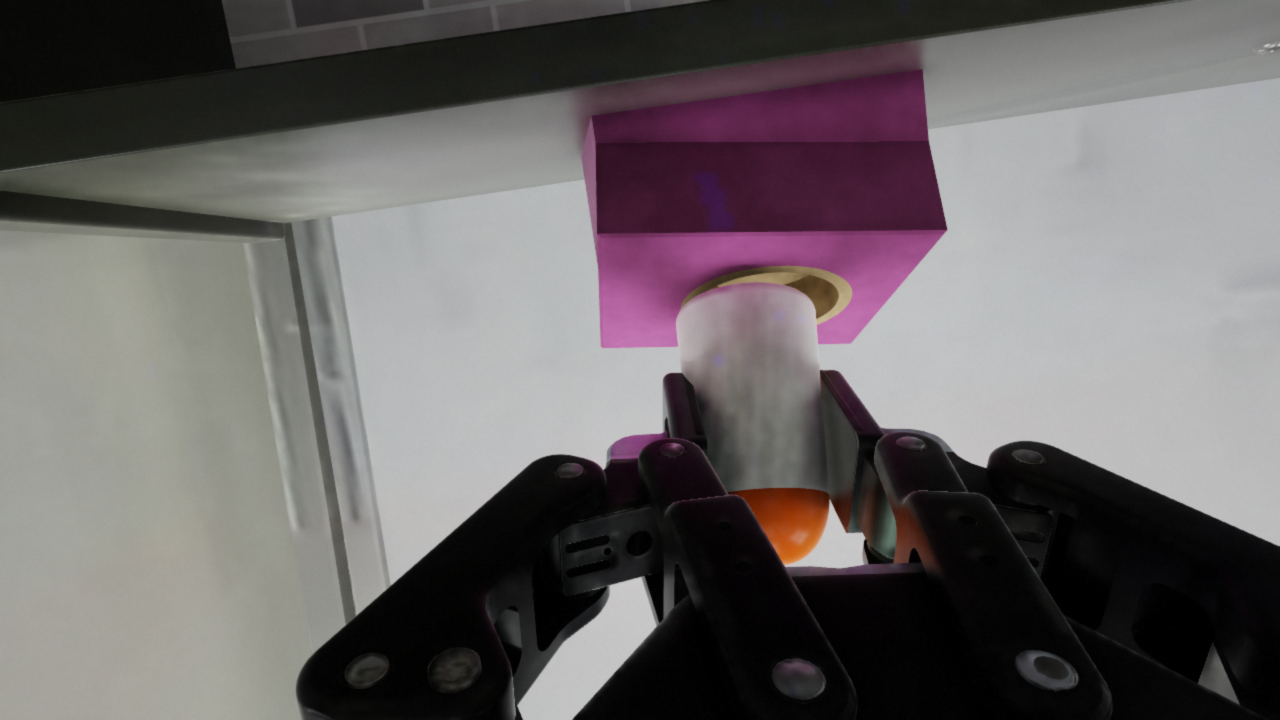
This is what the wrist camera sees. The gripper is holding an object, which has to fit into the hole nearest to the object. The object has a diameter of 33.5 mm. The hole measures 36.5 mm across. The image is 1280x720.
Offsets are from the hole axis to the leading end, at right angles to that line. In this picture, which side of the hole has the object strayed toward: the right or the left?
It has strayed toward the left.
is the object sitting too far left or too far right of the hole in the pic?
too far left
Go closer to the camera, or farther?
Farther.
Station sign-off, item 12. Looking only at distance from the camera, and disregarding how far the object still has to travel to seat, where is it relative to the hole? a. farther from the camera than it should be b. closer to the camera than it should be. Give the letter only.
b
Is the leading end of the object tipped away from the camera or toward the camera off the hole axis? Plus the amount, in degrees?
away, 1 deg
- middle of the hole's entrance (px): (764, 305)
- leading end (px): (743, 309)
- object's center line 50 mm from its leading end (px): (763, 516)
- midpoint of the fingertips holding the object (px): (746, 407)
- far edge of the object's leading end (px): (747, 334)
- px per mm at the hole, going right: 4.0
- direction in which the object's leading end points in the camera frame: [-0.03, -0.93, 0.36]
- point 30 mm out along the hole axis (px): (776, 419)
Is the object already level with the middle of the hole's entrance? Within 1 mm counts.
no
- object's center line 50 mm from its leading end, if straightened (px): (763, 516)
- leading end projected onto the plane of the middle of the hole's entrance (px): (742, 295)
